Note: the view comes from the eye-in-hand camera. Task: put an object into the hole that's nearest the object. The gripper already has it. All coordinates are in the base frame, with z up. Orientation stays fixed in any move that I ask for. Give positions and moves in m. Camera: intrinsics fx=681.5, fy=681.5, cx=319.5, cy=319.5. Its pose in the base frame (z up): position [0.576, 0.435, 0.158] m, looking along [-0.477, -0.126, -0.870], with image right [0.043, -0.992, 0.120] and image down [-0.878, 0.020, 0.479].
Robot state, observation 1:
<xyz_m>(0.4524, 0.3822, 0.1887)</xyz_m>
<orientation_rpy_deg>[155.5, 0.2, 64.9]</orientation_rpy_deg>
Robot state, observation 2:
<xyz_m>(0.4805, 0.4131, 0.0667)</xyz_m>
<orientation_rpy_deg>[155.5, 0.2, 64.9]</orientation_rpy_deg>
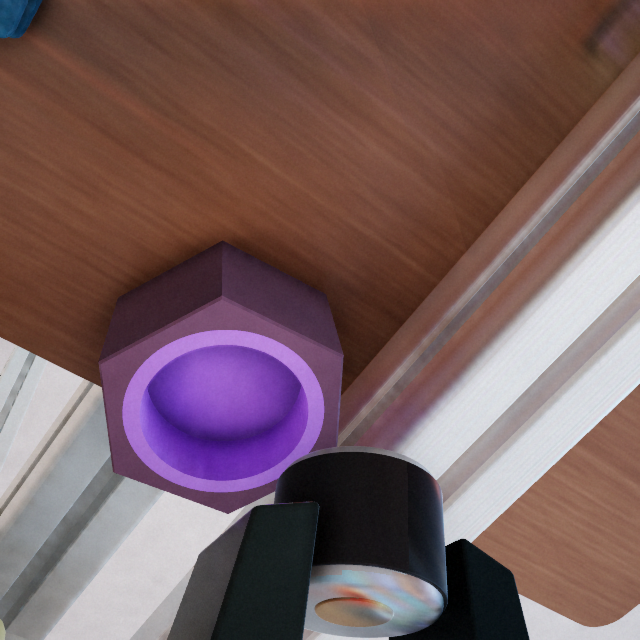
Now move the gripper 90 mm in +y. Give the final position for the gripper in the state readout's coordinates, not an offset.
(0.4805, 0.5031, 0.0667)

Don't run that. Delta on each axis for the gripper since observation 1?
(0.0281, 0.0309, -0.1220)

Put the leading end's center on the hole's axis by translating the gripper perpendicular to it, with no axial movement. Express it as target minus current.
(-0.0021, 0.0262, 0.0000)
